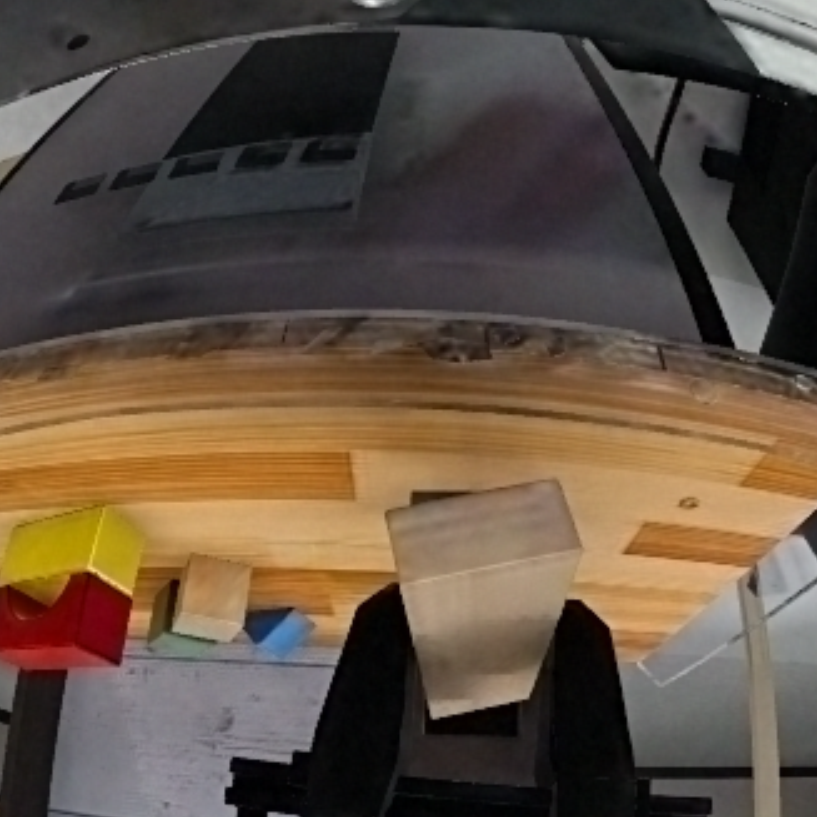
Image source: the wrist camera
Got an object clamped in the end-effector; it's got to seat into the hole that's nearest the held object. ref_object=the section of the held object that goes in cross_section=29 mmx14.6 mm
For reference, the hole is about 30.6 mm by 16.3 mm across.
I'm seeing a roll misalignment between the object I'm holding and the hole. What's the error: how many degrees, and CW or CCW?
14° CCW
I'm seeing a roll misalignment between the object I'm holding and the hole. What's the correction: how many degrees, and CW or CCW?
14° CW
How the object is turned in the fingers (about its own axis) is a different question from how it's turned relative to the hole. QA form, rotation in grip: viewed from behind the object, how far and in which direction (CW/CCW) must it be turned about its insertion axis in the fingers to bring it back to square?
17° CW
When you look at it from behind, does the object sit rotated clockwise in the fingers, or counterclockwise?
counterclockwise
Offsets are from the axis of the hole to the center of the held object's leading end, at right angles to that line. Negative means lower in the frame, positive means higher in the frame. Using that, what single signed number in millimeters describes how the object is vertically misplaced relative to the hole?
+4.6 mm
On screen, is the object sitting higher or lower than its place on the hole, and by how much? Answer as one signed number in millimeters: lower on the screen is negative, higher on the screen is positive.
+4.6 mm
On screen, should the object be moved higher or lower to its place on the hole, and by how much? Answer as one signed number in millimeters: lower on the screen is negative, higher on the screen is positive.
-4.6 mm
